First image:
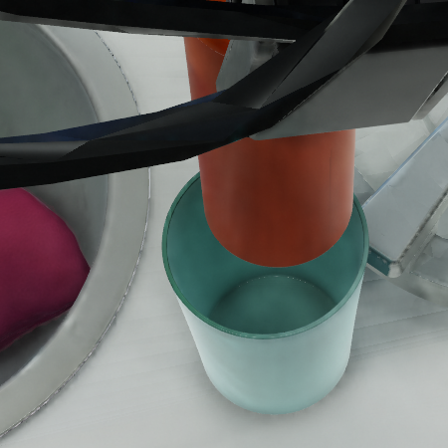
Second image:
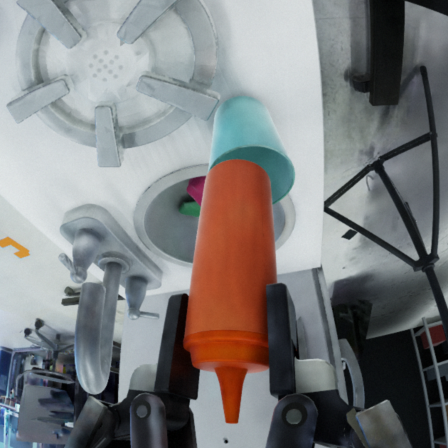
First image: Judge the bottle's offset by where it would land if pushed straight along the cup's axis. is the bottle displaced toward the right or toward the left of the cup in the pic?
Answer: toward the right
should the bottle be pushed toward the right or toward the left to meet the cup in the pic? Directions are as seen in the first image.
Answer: toward the left
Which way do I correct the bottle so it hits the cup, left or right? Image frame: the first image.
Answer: left
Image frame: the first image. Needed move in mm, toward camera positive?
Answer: 7.0 mm
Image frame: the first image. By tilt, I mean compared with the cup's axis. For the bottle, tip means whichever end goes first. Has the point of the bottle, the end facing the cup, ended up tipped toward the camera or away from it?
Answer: Toward the camera
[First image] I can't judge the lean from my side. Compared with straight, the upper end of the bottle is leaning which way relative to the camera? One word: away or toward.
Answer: away
